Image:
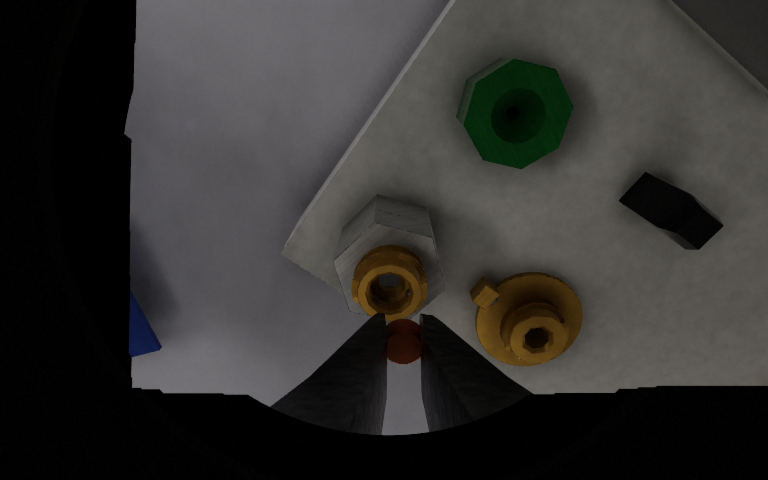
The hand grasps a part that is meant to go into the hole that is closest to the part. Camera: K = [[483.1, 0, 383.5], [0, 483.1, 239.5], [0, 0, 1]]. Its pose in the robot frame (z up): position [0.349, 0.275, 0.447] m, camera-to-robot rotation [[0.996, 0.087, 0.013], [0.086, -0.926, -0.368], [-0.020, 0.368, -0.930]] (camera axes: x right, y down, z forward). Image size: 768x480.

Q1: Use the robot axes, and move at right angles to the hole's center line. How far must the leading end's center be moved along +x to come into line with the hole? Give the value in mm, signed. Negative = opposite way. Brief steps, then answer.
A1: Move right ≈ -3.9 mm, along [0.99, 0.10, 0.00]
Move to the far side ≈ -5.4 mm, along [0.10, -0.99, 0.00]
x: -3.9 × 0.99 + -5.4 × 0.1 = -4.4 mm
Final answer: -4.4
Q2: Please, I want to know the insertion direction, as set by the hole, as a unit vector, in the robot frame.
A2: [0.00, 0.00, -1.00]
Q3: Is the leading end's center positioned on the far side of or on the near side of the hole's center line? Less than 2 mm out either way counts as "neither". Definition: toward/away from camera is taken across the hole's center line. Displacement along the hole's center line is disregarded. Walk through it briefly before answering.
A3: Leading end at (402, 334), hole at (389, 294)
Gap along the axis ≈ 14.5 mm
Pushed straight in, it lands at (402, 309)
Its miss has a component of 15.4 px to the far side
Scale that way ≈ 2.84 px/mm
Offset = 15.4 / 2.84 = 5.4 mm
Final answer: far side
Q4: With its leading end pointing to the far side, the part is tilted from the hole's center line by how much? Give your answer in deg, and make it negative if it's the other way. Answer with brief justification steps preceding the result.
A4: If it were straight, the part would be seen about 33° from end-on
It's seen about 32° from end-on
Its back end leans 33 - 32 = 1° to the near side, so its leading end points to the far side
Final answer: 1
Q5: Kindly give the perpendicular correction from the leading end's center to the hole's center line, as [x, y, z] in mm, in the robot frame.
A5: [-4.4, 5.0, 0.0]
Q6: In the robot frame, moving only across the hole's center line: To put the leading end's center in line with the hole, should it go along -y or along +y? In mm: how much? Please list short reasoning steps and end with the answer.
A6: Move right ≈ -3.9 mm, along [0.99, 0.10, 0.00]
Move to the far side ≈ -5.4 mm, along [0.10, -0.99, 0.00]
y: -3.9 × 0.1 + -5.4 × -0.99 = 5.0 mm
Final answer: +y, 5.0 mm
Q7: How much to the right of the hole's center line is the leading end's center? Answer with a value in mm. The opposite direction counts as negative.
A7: 3.9
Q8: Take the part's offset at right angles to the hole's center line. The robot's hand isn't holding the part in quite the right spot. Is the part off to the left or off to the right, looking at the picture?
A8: It's off to the right.
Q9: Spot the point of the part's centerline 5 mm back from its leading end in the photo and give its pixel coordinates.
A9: (403, 344)
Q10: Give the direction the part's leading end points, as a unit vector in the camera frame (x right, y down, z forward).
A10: [0.01, -0.35, 0.94]
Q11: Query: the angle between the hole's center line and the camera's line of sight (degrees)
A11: 28 deg
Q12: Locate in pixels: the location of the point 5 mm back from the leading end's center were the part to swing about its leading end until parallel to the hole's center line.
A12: (403, 344)
